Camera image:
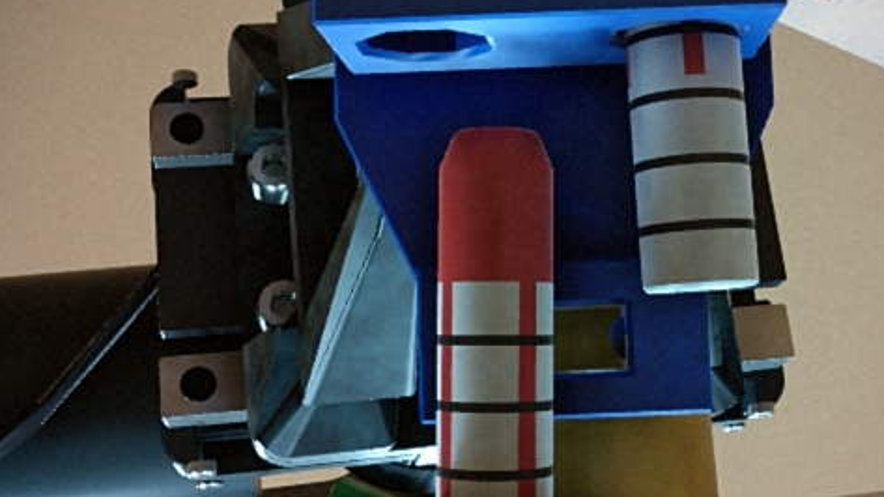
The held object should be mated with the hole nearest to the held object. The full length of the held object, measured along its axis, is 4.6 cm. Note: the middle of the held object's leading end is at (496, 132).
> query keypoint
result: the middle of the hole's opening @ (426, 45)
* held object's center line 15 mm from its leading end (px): (495, 321)
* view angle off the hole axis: 77 degrees
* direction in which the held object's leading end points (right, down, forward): [0.00, -1.00, 0.09]
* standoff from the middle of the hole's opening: 7.2 mm
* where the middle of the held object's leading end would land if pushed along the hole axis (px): (492, 43)
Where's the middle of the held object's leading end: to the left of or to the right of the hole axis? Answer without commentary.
right
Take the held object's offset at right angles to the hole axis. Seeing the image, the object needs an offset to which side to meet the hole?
The left
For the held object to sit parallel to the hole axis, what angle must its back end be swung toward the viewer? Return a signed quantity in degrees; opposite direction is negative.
1
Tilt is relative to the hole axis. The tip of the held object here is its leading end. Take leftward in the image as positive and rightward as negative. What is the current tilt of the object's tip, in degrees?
-3°
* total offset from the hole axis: 5.3 mm
